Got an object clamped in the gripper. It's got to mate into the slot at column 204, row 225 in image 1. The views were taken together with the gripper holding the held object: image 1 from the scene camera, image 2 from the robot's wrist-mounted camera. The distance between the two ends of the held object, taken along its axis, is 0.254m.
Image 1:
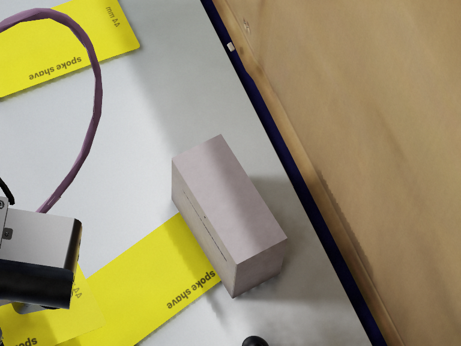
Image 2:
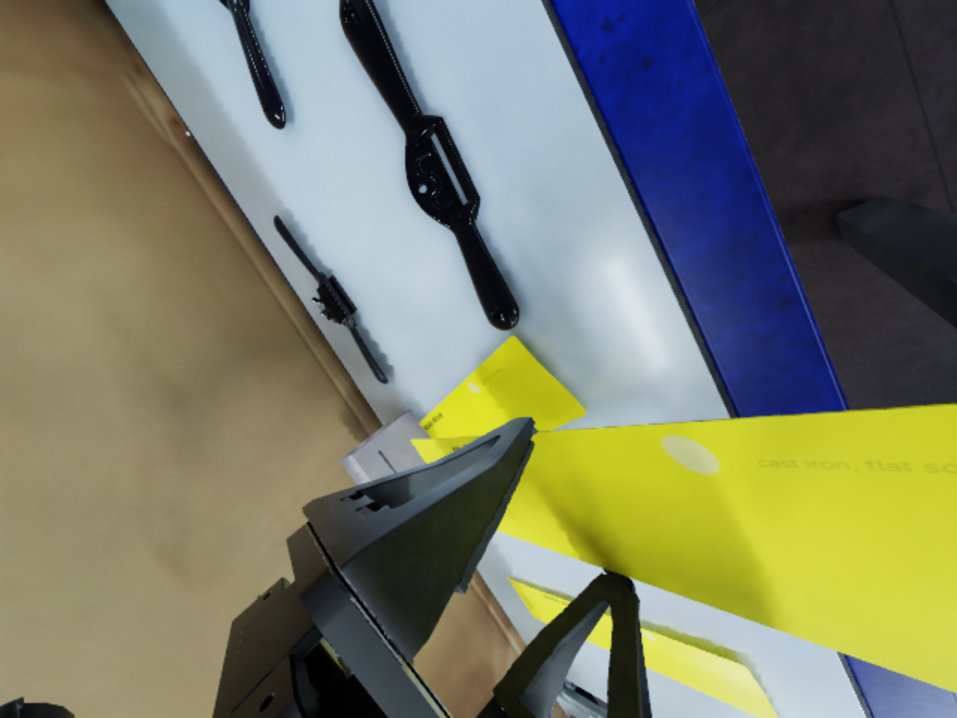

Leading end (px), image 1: (88, 285)
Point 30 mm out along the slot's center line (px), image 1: (173, 241)
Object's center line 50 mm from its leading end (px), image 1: (31, 307)
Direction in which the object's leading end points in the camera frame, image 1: [0.88, -0.33, 0.34]
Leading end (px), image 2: (437, 479)
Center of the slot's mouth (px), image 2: (400, 479)
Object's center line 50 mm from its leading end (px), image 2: (474, 486)
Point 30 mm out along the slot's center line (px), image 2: (413, 477)
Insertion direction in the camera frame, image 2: [-0.59, 0.35, 0.73]
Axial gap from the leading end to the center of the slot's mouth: 113.2 mm
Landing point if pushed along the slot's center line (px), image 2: (383, 486)
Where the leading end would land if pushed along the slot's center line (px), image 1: (209, 223)

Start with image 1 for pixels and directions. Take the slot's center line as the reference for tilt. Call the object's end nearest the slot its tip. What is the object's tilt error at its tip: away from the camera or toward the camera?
The tip is off by 5° away from the camera.

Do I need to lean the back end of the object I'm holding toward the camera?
No.

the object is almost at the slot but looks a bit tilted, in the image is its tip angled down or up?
its tip is angled down.

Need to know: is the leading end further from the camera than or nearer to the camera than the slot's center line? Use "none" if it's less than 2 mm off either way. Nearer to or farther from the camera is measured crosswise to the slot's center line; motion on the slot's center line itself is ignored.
Nearer

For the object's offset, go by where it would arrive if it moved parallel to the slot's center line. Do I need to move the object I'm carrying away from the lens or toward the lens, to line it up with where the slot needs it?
I need to move it away from the lens.

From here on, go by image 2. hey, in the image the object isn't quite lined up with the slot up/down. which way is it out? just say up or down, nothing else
down
